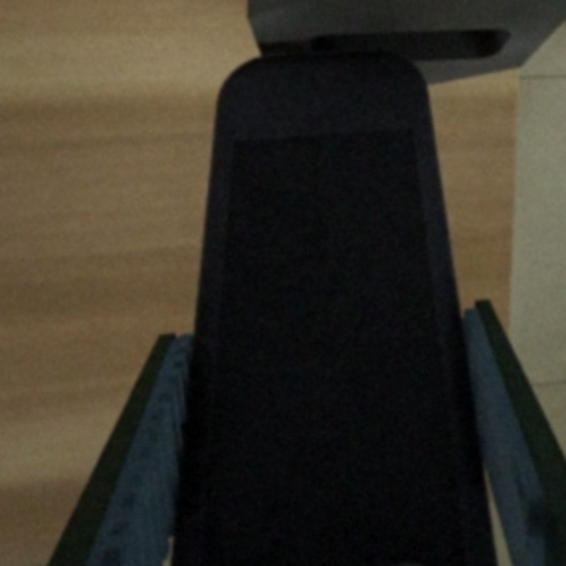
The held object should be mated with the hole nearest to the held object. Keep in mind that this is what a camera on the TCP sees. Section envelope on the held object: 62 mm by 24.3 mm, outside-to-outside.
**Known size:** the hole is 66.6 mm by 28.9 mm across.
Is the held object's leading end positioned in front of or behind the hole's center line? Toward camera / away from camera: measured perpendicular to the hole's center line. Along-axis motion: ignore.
In front
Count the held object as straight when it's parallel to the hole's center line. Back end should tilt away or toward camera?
away
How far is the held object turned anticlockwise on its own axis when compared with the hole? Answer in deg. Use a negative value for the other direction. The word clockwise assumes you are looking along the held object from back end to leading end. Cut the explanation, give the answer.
1
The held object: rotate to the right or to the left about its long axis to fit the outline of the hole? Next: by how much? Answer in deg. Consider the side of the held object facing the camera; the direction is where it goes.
Right, 1 deg
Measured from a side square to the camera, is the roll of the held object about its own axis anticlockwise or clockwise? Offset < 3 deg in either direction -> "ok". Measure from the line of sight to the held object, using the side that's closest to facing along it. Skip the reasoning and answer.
ok
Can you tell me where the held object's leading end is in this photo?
[324, 64]
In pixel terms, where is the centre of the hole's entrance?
[408, 47]
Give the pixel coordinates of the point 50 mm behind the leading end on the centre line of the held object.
[328, 223]
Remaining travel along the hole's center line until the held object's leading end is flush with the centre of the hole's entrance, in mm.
5.3 mm
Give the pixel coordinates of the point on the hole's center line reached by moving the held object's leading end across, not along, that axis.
[409, 62]
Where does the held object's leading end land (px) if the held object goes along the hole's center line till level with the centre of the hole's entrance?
[324, 48]
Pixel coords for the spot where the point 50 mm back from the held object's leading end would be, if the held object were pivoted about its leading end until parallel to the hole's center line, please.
[329, 231]
